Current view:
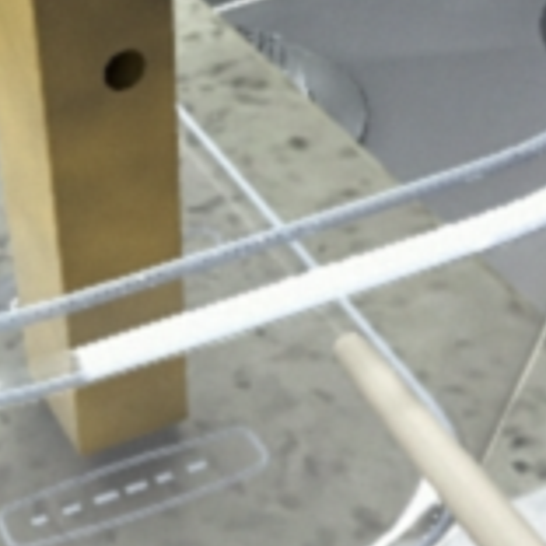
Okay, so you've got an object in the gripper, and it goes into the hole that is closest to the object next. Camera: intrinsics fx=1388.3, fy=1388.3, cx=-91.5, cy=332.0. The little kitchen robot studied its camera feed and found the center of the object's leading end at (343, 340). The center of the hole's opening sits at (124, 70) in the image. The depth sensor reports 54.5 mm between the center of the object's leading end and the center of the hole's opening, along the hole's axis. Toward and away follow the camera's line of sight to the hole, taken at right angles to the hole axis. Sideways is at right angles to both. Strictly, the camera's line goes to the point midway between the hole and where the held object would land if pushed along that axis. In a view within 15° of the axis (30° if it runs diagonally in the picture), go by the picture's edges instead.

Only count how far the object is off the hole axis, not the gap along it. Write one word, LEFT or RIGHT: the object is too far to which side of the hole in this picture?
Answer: LEFT
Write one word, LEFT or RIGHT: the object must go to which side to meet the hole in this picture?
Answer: RIGHT
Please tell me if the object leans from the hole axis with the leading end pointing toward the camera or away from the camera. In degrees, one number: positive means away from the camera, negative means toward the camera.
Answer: -2
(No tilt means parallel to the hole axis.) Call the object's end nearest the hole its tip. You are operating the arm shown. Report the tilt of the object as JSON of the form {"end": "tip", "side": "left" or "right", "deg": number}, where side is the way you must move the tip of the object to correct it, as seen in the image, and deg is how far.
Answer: {"end": "tip", "side": "left", "deg": 3}
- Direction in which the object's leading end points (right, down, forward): [-0.30, -0.64, 0.71]
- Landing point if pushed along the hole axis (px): (104, 76)
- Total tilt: 3 degrees
